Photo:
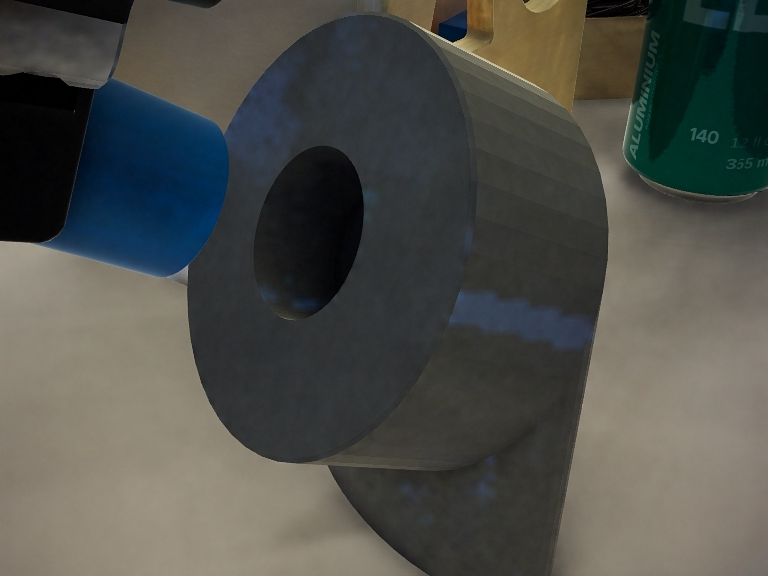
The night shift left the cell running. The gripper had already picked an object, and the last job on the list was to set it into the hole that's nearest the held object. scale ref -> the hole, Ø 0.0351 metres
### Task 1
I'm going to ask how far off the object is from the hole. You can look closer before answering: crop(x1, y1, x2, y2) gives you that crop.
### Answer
crop(30, 70, 460, 500)
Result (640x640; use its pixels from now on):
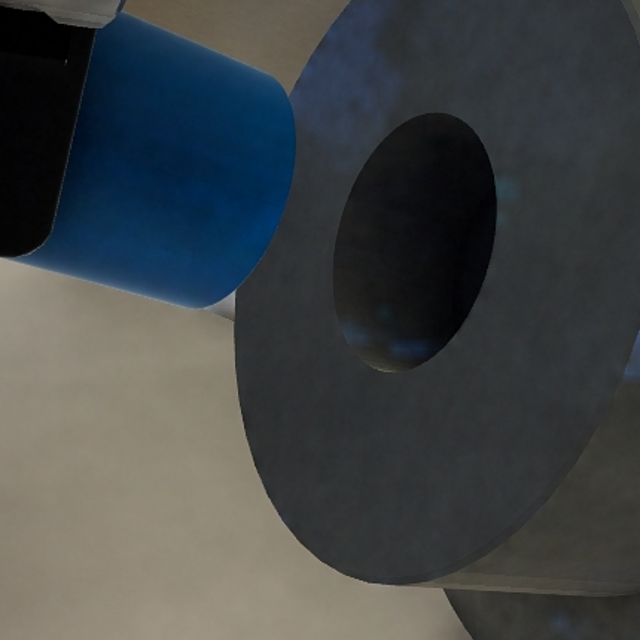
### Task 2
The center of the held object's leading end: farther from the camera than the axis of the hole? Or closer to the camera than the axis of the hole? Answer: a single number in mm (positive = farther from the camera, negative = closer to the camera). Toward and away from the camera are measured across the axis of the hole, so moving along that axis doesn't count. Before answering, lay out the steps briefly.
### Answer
Leading end at (223, 189), hole at (409, 241)
Gap along the axis ≈ 28.8 mm
Pushed straight in, it lands at (416, 241)
Its miss has a component of 6.6 px closer to the camera
Scale that way ≈ 4.42 px/mm
Offset = 6.6 / 4.42 = 1.5 mm
=> -1.5
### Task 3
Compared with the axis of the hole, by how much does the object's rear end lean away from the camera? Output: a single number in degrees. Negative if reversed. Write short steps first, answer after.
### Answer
Leading end at (223, 189)
10 mm back along its center line: (148, 163)
If it were straight, that would be at (145, 168)
The difference has a component of 1.0 px closer to the camera
At about 3.83 px/mm, that's 1.0 / 3.83 = 0.3 mm
Its rear end leans asin(0.3 / 10) = 2° that way, so its leading end points farther from the camera
=> -2
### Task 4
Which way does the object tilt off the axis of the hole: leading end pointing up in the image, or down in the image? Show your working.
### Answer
Leading end at (223, 189)
10 mm back along its center line: (148, 163)
If it were straight, that would be at (145, 168)
The difference has a component of 5.9 px up in the image
At about 8.86 px/mm, that's 5.9 / 8.86 = 0.7 mm
Its rear end leans asin(0.7 / 10) = 4° that way, so its leading end points down in the image
=> Down
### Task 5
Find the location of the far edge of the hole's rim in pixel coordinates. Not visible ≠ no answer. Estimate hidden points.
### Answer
(339, 222)
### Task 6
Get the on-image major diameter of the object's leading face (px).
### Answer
248 px
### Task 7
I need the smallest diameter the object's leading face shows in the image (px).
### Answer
124 px
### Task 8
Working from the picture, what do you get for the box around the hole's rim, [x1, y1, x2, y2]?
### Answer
[332, 113, 496, 372]
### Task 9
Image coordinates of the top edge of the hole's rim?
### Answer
(442, 112)
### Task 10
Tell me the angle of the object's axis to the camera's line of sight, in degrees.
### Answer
61 degrees
